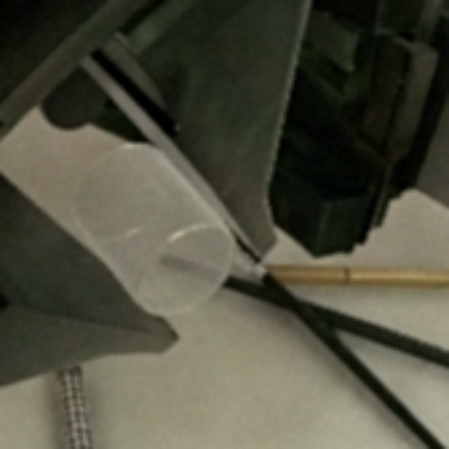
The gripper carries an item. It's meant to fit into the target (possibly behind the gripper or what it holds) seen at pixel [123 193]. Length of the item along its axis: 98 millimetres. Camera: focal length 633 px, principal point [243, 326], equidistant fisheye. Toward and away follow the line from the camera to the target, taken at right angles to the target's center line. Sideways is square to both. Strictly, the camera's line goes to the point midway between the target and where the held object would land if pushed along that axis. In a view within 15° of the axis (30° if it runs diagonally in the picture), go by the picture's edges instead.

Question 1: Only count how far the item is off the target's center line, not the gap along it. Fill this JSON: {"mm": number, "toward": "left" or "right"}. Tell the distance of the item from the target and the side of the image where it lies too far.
{"mm": 5.2, "toward": "right"}
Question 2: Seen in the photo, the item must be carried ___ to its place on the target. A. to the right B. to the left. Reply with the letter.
B
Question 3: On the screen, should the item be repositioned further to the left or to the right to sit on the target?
It should be repositioned further to the left.
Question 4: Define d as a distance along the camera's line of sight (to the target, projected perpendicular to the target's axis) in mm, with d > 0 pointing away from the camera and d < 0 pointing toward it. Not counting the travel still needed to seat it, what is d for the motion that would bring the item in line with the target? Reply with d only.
7.0
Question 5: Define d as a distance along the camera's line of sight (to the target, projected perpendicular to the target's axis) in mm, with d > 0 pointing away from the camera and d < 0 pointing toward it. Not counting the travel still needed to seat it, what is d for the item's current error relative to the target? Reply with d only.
-7.0
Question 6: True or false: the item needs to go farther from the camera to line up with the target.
True
